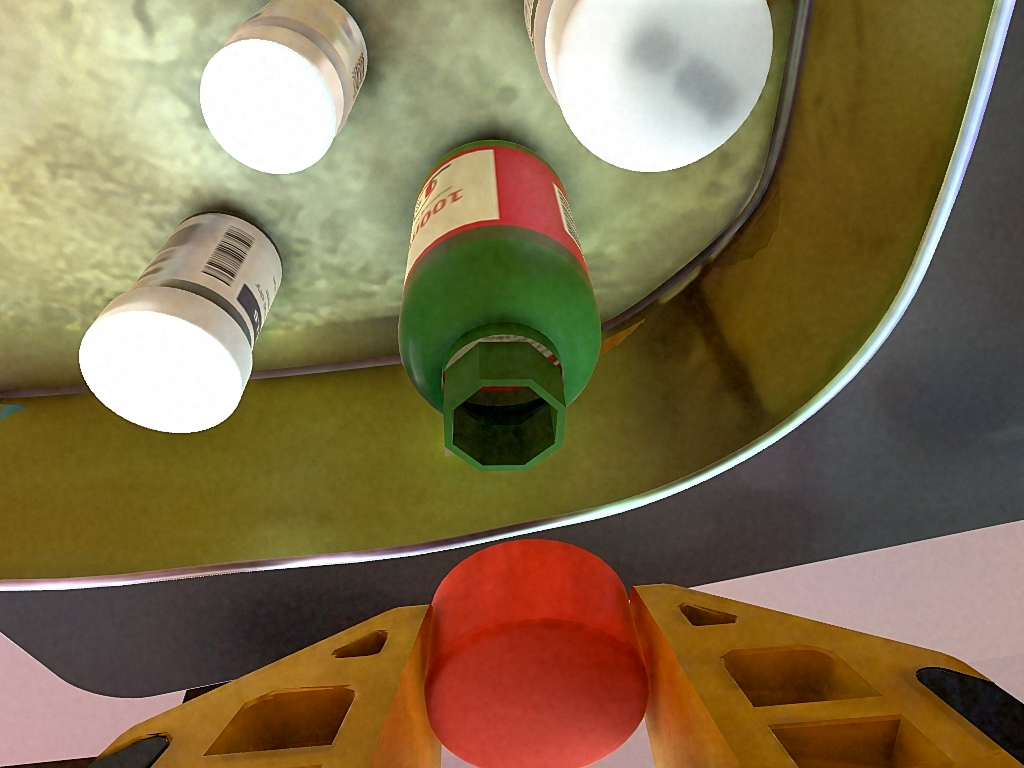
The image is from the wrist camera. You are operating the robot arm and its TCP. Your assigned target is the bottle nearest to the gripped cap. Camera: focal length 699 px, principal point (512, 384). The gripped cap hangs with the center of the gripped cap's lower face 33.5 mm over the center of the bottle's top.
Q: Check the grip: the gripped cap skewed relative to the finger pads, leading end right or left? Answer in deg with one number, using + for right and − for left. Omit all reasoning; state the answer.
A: 0
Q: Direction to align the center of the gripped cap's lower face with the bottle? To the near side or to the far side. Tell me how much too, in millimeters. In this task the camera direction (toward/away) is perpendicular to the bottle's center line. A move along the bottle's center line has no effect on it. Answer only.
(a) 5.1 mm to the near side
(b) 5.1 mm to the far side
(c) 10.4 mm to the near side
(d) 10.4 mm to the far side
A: a
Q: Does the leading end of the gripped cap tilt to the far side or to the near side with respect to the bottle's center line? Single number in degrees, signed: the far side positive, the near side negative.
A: +11
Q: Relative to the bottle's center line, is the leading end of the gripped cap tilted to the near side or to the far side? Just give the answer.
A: Far side
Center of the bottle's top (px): (503, 428)
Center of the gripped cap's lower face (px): (529, 616)
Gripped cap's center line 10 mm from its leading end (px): (534, 675)
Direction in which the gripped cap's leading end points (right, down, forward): [-0.04, -0.44, 0.90]
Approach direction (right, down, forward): [-0.05, -0.61, 0.79]
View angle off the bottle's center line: 41°
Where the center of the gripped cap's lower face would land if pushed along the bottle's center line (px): (516, 449)
